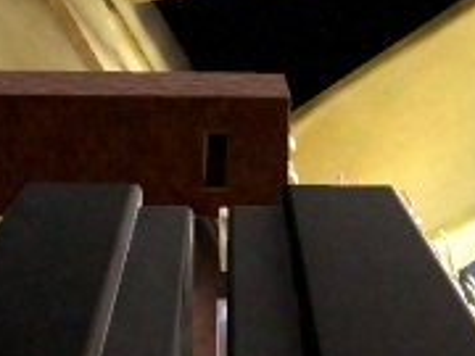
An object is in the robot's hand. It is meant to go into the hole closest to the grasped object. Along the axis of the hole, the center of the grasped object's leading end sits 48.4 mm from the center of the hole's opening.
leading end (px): (223,231)
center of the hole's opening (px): (215,160)
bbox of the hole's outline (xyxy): [204, 133, 226, 186]
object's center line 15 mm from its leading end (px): (224,267)
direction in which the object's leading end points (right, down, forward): [-0.02, -0.25, 0.97]
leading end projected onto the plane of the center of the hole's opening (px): (225,151)
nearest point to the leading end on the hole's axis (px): (209,243)
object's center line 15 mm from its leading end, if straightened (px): (222,268)
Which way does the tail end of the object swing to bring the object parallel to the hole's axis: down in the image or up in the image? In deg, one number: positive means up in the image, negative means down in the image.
0
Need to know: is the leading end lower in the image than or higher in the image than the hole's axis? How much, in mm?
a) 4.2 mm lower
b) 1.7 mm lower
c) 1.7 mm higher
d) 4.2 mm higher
c
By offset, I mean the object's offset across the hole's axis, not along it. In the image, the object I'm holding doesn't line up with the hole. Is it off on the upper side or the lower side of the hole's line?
upper
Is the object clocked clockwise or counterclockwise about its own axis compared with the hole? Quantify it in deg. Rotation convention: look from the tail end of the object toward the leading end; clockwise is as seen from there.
1 degree counterclockwise
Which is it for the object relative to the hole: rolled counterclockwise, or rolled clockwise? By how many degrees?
1 degree counterclockwise
